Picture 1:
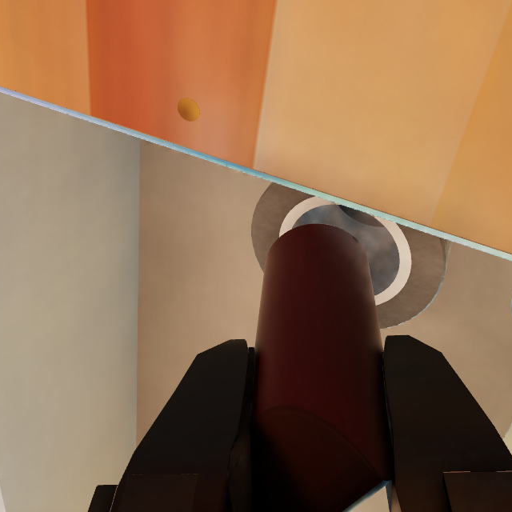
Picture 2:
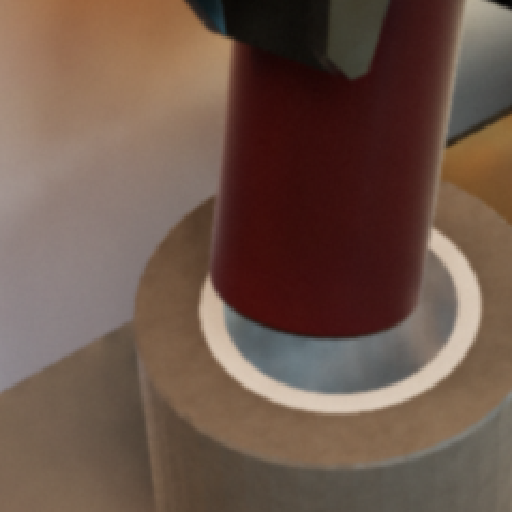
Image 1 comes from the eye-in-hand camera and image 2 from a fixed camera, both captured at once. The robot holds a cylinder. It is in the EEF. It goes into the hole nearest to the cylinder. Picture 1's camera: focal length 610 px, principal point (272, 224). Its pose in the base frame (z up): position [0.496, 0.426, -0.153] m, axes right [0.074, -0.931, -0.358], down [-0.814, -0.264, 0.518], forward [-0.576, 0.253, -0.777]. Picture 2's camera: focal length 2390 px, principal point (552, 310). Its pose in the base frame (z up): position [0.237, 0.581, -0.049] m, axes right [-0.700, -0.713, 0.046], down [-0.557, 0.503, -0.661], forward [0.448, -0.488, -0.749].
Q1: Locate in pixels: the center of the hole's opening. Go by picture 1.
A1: (342, 253)

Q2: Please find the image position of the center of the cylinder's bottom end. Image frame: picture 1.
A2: (316, 268)

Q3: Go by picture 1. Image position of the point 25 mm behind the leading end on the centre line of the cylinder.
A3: (317, 326)

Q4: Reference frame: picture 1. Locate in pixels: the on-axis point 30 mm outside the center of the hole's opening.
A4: (307, 326)

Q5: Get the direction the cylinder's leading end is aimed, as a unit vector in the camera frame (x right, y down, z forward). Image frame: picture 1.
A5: [0.05, -0.46, 0.89]

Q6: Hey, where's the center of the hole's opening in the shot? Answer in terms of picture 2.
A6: (341, 304)

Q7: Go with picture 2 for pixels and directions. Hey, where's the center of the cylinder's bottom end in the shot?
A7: (315, 284)

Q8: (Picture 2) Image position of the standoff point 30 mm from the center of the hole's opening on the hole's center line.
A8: (336, 139)

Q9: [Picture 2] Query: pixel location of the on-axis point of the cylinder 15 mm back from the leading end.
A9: (328, 181)

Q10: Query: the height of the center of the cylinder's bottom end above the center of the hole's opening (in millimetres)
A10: 7.9

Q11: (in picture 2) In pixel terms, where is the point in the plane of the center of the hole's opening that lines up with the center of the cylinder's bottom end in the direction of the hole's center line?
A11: (317, 325)

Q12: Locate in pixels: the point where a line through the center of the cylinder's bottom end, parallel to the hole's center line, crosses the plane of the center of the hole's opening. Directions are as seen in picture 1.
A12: (325, 251)

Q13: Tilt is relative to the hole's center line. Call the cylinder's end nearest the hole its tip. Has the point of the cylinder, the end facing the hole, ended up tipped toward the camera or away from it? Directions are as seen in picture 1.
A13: Away from it

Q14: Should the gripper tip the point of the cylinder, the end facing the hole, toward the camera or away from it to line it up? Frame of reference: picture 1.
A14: Toward the camera

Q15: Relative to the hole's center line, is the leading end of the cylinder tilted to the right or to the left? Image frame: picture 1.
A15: Left

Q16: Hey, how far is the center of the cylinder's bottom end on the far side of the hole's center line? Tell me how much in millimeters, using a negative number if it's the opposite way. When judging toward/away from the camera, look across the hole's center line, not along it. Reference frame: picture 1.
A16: 1.9
